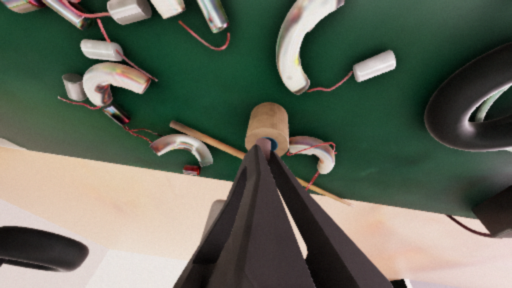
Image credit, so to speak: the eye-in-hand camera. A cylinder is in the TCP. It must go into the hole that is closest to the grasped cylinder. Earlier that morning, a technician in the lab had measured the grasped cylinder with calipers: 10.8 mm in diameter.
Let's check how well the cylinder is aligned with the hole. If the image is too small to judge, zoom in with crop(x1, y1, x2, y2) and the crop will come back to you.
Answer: crop(220, 70, 320, 170)
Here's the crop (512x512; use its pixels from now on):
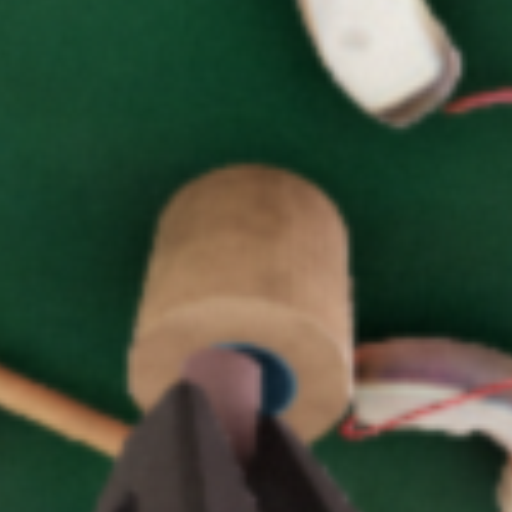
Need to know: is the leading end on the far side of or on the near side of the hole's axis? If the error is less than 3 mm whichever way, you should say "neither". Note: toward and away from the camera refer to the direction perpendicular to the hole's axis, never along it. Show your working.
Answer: Leading end at (222, 367), hole at (238, 385)
Gap along the axis ≈ 2.7 mm
Pushed straight in, it lands at (223, 353)
Its miss has a component of 30.3 px to the near side
Scale that way ≈ 5.17 px/mm
Offset = 30.3 / 5.17 = 5.9 mm
Final answer: Near side
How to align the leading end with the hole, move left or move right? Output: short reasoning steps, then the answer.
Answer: Leading end at (222, 367), hole at (238, 385)
Gap along the axis ≈ 2.7 mm
Pushed straight in, it lands at (223, 353)
Its miss has a component of 18.0 px left
Scale that way ≈ 7.28 px/mm
Offset = 18.0 / 7.28 = 2.5 mm
Final answer: Right
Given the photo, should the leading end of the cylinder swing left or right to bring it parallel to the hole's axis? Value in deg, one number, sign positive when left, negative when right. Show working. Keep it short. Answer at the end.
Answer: Leading end at (222, 367)
10 mm back along its center line: (212, 432)
If it were straight, that would be at (216, 423)
The difference has a component of 2.8 px left
At about 7.96 px/mm, that's 2.8 / 7.96 = 0.4 mm
Its back end leans asin(0.4 / 10) = 2° that way, so its leading end points right
Final answer: 2
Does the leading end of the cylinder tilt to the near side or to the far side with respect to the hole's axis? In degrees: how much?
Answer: Near side, 11°
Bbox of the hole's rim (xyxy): [186, 346, 292, 421]
